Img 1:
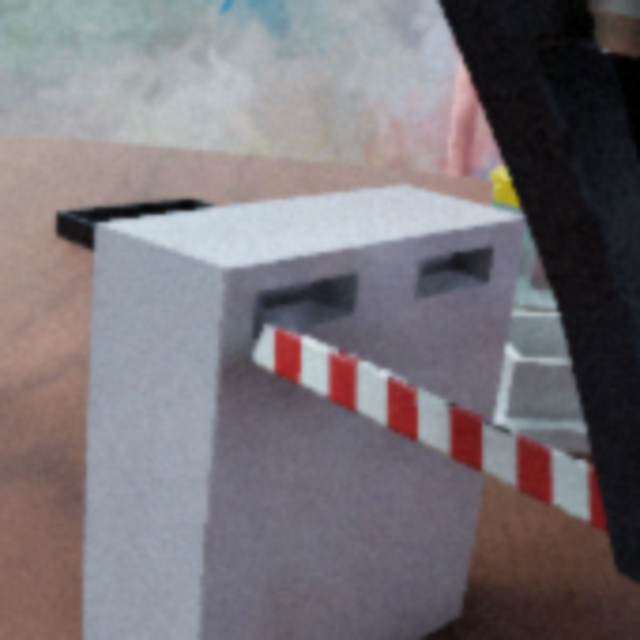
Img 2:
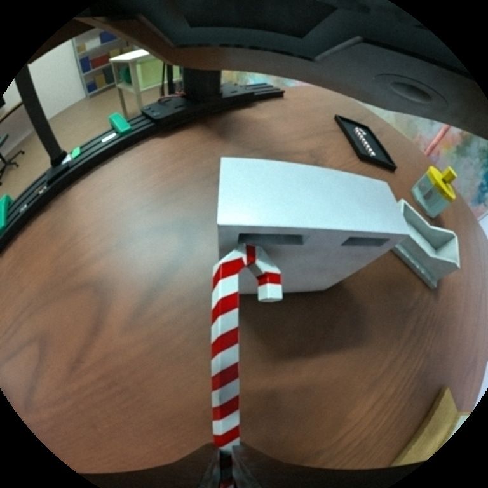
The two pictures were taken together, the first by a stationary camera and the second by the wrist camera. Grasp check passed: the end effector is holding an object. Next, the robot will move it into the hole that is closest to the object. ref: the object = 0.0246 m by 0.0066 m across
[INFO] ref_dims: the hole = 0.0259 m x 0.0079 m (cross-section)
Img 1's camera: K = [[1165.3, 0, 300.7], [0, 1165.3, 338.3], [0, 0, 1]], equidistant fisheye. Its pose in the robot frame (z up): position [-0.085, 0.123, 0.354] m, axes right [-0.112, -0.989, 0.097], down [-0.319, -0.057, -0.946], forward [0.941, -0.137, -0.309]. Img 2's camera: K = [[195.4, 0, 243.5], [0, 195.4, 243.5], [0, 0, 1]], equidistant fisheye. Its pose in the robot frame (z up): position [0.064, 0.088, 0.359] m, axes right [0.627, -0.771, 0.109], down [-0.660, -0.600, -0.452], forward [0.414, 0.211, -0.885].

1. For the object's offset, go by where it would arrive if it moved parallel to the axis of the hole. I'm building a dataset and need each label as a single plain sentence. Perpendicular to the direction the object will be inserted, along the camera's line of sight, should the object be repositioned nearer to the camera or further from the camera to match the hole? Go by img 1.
It should be repositioned further from the camera.
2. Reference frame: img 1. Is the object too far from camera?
No
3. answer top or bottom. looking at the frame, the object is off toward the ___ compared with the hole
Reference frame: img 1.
bottom
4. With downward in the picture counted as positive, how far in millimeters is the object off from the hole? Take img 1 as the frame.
+8 mm
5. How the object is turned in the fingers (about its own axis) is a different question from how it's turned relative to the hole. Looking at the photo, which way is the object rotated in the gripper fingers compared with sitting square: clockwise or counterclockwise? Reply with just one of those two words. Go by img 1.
clockwise
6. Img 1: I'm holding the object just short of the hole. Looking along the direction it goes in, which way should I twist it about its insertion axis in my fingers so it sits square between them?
Counterclockwise
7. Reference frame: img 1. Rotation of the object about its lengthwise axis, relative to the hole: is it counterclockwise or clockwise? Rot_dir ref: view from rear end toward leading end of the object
clockwise
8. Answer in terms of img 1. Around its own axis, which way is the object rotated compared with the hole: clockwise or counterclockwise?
clockwise
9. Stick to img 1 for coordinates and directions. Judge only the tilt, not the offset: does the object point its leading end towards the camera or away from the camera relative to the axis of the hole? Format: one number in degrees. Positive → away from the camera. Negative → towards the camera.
0
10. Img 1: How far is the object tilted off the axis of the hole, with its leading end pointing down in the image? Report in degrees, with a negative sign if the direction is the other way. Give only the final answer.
-3
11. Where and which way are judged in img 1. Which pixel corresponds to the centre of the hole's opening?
(307, 304)
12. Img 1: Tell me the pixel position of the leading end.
(273, 344)
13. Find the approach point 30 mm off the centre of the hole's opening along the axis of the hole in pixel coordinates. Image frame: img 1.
(453, 355)
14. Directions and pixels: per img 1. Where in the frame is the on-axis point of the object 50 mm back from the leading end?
(526, 460)
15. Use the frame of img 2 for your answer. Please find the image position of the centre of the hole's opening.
(274, 239)
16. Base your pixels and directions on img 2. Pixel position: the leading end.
(248, 247)
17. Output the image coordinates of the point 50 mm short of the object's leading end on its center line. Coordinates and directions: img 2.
(250, 388)
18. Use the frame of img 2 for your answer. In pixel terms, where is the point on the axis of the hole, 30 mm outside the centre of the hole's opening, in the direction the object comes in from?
(282, 326)
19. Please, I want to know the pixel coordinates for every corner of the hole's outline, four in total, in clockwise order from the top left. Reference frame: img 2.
(238, 233), (311, 235), (303, 245), (237, 243)
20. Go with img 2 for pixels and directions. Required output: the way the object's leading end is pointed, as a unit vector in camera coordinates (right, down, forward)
[-0.01, -0.91, 0.42]
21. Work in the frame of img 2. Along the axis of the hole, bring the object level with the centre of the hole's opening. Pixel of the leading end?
(248, 245)
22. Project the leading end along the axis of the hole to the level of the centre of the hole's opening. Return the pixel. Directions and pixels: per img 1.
(269, 343)
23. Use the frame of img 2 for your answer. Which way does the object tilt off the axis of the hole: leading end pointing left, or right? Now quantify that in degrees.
right, 2°
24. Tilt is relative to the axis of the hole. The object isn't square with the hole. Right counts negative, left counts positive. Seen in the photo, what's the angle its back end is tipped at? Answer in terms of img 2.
2°
